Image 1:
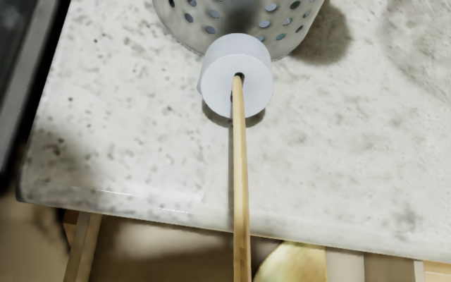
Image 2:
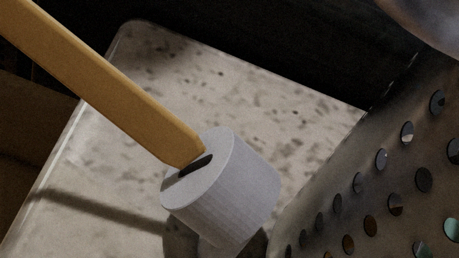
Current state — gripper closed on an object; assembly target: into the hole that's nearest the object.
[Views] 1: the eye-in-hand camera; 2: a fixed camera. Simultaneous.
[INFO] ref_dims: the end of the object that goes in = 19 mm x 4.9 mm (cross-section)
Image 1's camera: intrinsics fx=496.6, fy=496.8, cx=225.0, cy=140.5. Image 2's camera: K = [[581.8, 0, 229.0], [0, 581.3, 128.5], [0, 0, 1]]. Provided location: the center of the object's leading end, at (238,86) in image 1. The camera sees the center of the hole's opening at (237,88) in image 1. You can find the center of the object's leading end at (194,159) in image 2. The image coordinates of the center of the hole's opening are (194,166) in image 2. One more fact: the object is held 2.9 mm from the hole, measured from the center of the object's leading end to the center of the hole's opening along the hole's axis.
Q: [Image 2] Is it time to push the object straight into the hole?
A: Not yet. Twist the object 16° clockwise, as seen from its back end. Move the object 1.7 mm down in the image and 1.9 mm farther from the camera. Then slide it straight in.
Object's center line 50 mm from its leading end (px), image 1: (237,139)
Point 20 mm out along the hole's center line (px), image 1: (237,106)
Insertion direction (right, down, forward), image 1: [0.02, -0.57, 0.82]
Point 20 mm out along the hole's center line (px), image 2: (158,135)
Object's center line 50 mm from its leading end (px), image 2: (94,77)
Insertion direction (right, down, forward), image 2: [0.67, 0.61, 0.43]
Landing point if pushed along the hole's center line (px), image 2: (199,164)
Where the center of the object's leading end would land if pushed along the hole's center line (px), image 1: (238,84)
